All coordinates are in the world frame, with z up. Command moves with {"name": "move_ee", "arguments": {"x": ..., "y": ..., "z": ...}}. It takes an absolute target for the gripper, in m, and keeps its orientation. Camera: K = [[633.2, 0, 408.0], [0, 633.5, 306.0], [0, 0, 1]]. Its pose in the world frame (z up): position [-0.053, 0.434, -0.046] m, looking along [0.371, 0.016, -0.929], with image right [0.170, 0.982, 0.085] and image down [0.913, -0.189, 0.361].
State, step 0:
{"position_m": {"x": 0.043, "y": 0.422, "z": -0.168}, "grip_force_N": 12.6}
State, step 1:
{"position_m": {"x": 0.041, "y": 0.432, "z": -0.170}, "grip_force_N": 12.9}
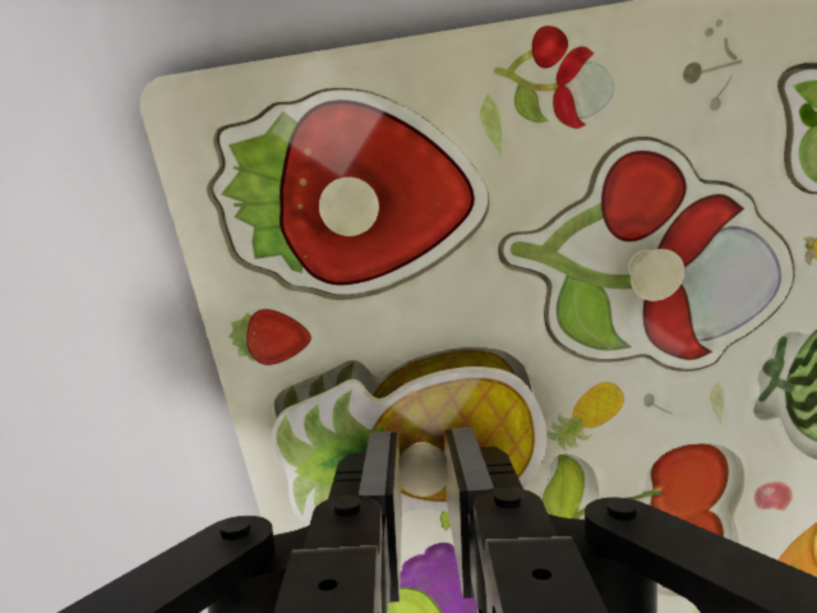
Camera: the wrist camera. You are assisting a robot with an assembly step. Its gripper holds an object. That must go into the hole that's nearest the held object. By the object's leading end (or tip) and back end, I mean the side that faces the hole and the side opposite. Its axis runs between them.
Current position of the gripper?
{"x": 0.041, "y": 0.432, "z": -0.170}
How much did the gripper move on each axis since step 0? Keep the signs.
{"x": -0.002, "y": 0.010, "z": -0.002}
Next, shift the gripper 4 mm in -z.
{"name": "move_ee", "arguments": {"x": 0.041, "y": 0.432, "z": -0.174}}
